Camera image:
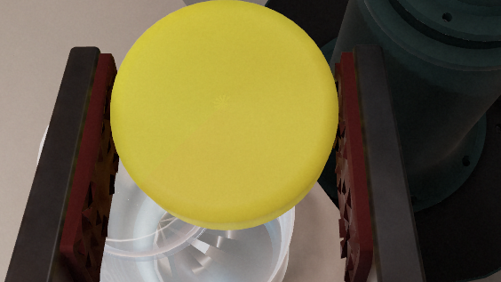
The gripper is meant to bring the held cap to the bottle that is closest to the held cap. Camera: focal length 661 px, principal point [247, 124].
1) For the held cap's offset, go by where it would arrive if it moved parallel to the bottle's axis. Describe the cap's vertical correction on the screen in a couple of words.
Move it down

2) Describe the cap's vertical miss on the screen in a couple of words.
Too far up

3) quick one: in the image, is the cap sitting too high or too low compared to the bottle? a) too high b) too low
a

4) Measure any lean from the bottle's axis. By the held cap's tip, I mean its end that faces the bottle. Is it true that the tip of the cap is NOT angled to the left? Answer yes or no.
no

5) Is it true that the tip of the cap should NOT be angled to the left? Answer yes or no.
yes

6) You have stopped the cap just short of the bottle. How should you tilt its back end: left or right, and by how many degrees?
Left, 2°

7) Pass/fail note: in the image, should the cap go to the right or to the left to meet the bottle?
To the left

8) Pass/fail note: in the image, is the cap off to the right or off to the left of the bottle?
Off to the right

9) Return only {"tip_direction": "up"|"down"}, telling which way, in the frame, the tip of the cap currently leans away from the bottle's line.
{"tip_direction": "up"}

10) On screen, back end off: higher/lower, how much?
Lower, 3°
